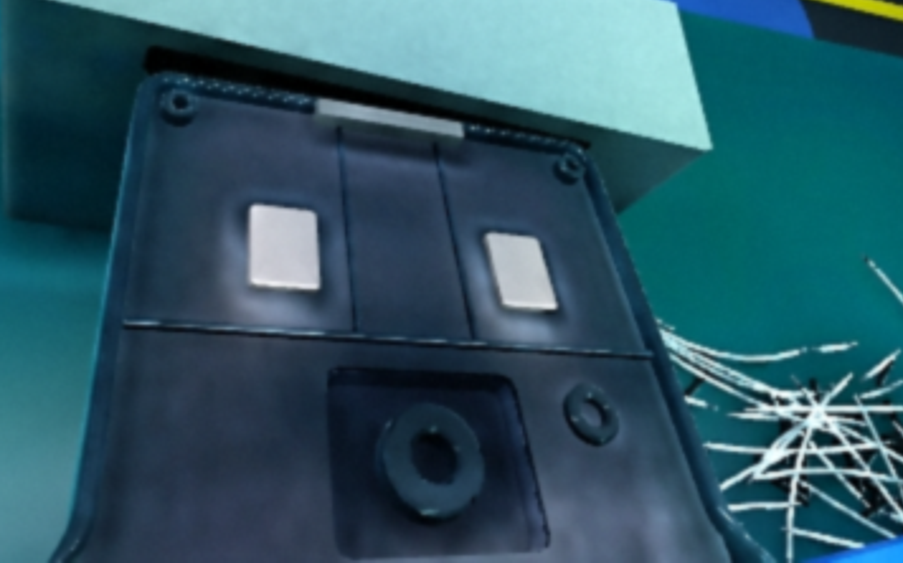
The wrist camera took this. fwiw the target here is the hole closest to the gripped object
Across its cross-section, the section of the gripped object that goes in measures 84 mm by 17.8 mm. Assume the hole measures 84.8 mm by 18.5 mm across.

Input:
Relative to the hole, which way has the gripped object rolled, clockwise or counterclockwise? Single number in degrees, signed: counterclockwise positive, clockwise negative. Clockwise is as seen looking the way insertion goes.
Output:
-0.8
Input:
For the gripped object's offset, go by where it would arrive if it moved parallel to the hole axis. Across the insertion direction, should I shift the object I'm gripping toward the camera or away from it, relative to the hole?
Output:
I should shift it away from the camera.
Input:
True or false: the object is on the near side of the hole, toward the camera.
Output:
True
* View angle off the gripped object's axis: 49.5 degrees
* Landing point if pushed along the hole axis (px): (374, 117)
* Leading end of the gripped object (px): (373, 137)
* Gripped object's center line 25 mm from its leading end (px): (389, 255)
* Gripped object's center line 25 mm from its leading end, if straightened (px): (368, 269)
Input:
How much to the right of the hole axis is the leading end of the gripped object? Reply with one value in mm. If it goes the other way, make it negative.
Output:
-0.1
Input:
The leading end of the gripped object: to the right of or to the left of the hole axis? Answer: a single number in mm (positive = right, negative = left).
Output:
-0.1
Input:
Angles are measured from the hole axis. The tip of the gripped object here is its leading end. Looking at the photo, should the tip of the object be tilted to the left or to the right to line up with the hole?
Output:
To the right.
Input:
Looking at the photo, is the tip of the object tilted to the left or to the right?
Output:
To the left.
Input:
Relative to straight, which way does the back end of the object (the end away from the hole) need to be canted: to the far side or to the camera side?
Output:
Far side
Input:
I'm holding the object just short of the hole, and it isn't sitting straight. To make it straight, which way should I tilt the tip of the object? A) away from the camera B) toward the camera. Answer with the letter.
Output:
B
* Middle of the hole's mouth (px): (374, 122)
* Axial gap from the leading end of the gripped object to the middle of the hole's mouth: 4.3 mm
